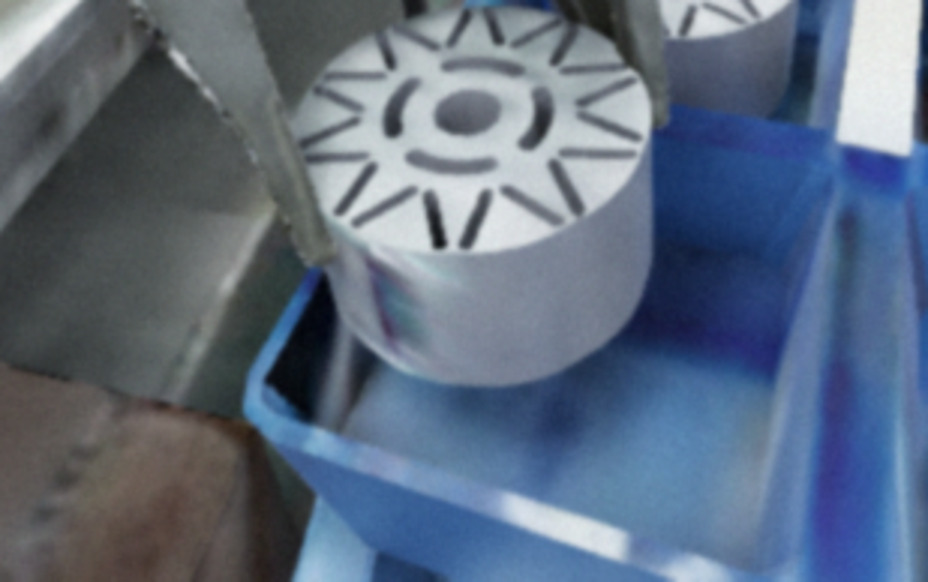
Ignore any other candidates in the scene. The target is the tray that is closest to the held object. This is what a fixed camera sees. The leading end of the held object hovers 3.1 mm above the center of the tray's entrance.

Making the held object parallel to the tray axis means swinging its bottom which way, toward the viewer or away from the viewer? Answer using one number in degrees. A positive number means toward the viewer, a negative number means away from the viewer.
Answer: 0

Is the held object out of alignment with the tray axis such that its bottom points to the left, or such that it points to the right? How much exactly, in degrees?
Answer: 1 degree right

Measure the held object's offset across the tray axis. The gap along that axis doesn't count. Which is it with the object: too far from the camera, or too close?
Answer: Too far from the camera, 9.5 mm.
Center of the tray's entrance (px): (565, 278)
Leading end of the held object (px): (486, 241)
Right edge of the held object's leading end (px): (650, 228)
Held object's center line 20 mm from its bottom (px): (477, 181)
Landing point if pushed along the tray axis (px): (488, 250)
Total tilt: 1 degree
